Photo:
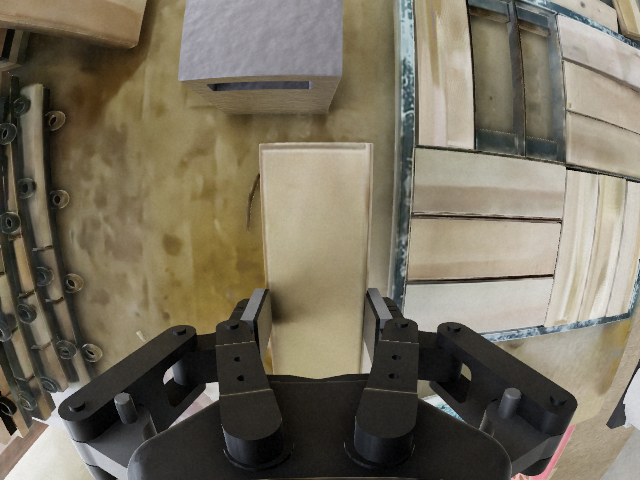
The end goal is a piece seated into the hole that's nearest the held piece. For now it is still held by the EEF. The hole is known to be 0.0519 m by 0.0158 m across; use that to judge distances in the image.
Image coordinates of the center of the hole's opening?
(260, 85)
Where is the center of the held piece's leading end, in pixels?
(315, 142)
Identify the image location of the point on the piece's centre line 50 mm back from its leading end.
(316, 255)
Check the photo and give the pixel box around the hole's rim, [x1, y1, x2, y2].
[205, 81, 313, 91]
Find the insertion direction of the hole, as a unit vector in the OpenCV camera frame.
[0.02, -0.98, -0.20]
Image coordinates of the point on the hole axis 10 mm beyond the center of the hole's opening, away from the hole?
(259, 104)
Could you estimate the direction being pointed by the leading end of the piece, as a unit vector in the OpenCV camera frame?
[0.00, -0.96, -0.30]
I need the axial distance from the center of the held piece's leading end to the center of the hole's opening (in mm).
31.0 mm
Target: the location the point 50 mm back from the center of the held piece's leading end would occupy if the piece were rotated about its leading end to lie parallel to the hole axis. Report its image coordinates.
(313, 258)
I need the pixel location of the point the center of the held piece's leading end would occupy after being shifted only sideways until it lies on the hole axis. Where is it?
(258, 146)
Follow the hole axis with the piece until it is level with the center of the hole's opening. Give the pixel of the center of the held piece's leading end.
(316, 72)
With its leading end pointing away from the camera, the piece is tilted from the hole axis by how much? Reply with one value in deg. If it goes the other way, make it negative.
-5.5
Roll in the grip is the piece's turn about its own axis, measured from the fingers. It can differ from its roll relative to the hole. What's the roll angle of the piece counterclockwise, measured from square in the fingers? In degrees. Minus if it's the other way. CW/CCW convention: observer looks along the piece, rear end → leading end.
16.5
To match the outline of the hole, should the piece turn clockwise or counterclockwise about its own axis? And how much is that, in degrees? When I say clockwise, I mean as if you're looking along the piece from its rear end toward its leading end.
Clockwise, 18.3°
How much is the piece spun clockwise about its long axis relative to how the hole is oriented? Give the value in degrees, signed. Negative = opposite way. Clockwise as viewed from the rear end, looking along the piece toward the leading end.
-18.3
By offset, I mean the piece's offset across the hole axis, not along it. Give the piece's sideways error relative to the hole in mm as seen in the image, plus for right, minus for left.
+25.6 mm
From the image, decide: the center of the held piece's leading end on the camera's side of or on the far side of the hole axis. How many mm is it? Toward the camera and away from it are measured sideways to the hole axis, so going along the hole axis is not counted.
Camera's side, 24.5 mm
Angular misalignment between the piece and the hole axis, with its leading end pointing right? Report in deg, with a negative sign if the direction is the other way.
-1.7
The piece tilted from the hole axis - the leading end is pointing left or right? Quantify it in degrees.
Left, 1.7°
